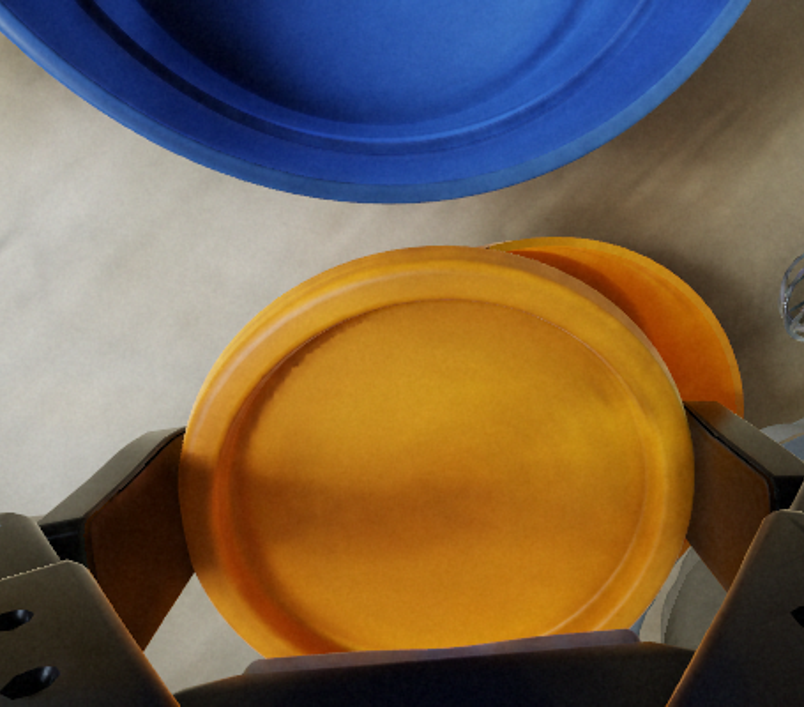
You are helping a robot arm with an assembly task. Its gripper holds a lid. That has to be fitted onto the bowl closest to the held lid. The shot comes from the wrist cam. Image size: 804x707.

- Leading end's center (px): (444, 490)
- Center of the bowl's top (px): (542, 449)
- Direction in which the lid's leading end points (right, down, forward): [-0.10, -0.33, 0.94]
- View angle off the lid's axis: 29°
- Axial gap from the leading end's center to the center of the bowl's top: 9.9 mm
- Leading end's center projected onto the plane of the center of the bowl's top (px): (437, 462)
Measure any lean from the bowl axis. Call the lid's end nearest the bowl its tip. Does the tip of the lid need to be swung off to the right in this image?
No.
